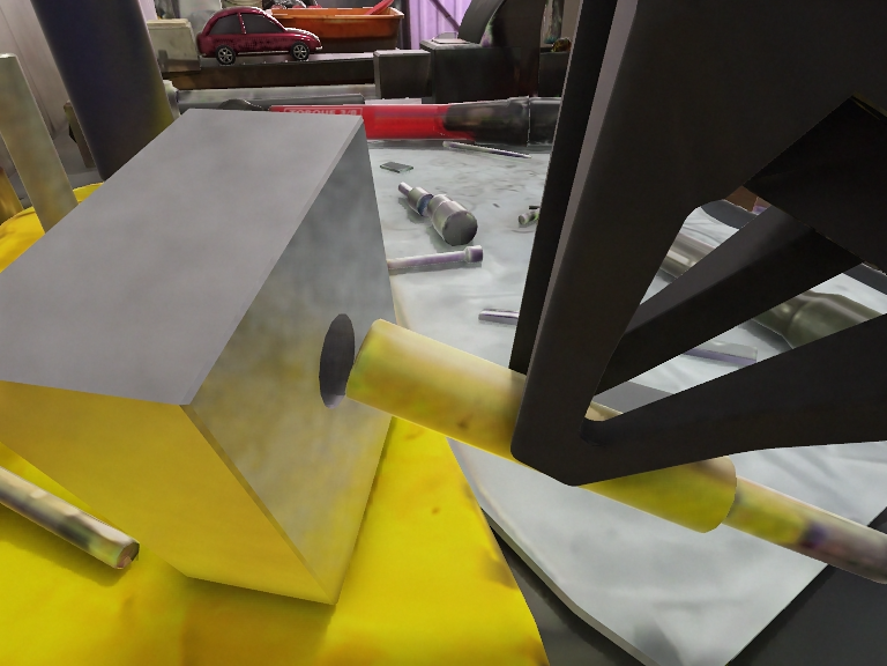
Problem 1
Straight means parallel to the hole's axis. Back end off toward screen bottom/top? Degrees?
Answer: Toward screen bottom, 14.4°
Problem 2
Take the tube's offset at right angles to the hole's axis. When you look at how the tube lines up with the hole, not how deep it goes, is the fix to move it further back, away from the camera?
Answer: No
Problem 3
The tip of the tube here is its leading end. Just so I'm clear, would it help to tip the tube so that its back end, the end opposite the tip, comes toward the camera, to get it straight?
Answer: Yes
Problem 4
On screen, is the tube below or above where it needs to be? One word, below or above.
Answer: above
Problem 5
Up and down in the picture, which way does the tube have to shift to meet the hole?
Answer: Down
